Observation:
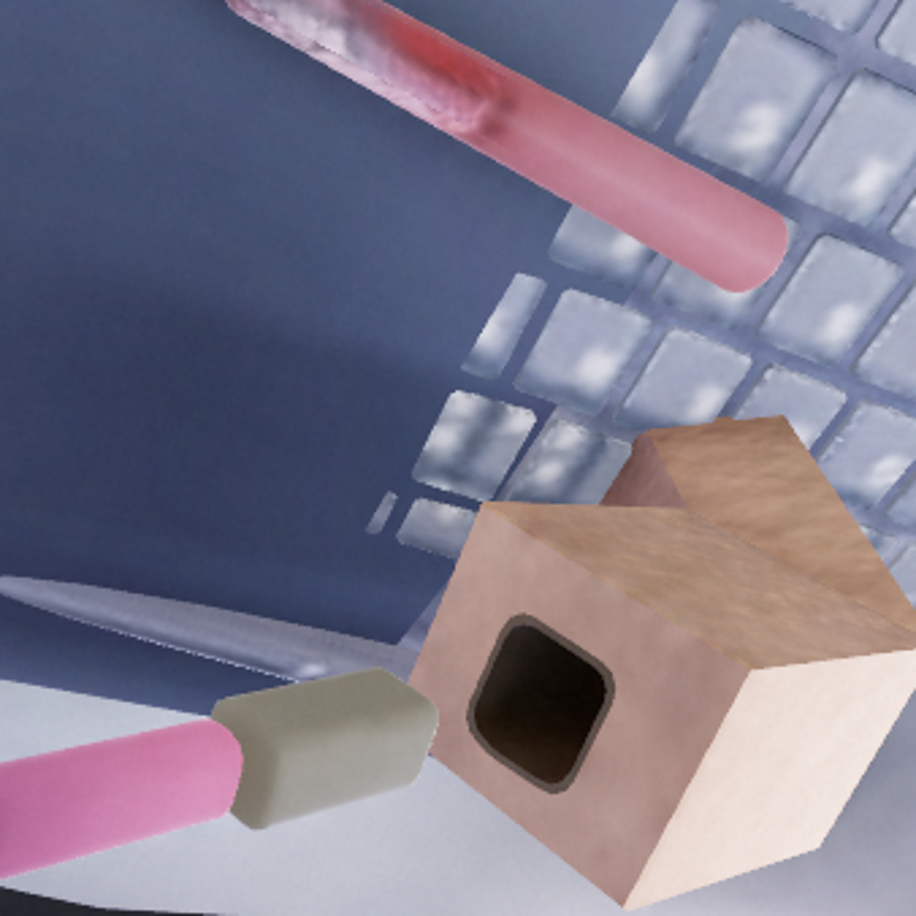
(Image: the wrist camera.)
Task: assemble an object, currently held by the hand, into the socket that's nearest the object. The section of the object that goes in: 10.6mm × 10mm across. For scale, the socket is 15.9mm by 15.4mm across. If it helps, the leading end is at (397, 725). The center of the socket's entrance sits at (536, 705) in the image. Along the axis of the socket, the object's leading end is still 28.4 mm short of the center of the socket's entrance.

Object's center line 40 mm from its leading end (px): (77, 808)
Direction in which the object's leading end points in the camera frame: [0.72, -0.16, 0.68]
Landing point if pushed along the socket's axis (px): (559, 703)
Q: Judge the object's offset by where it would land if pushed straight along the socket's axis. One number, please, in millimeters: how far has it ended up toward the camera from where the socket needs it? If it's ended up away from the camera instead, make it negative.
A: +3.3 mm
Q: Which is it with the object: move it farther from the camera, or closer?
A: Move it farther from the camera, 3.3 mm.
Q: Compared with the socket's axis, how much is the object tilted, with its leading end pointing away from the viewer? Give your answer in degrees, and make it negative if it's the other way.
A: -0.1
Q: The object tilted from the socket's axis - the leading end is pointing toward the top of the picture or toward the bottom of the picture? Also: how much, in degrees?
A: Up, 4.6°
